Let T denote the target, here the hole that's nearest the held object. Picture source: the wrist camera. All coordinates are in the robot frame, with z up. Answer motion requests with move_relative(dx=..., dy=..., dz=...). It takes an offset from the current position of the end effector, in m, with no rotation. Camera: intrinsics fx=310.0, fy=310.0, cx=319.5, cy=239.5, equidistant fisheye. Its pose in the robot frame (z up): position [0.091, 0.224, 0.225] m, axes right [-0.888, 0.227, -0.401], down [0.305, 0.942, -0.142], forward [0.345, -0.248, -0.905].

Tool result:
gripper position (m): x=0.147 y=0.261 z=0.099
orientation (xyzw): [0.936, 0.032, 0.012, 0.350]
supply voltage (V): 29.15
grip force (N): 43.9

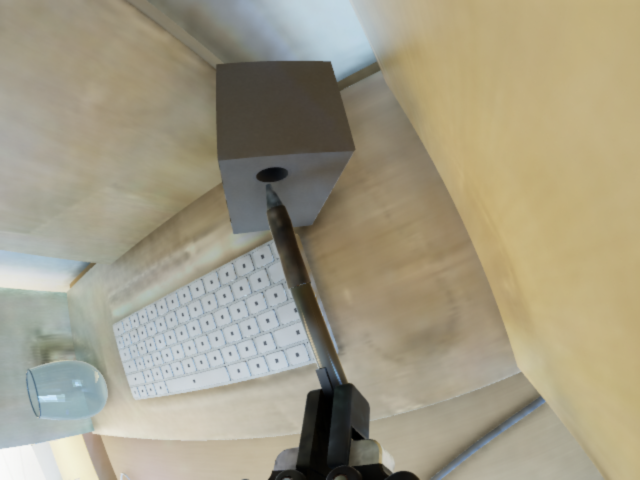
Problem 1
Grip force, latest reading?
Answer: 43.9 N
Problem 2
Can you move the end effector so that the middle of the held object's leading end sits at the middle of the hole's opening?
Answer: move_relative(dx=-0.005, dy=-0.002, dz=0.003)
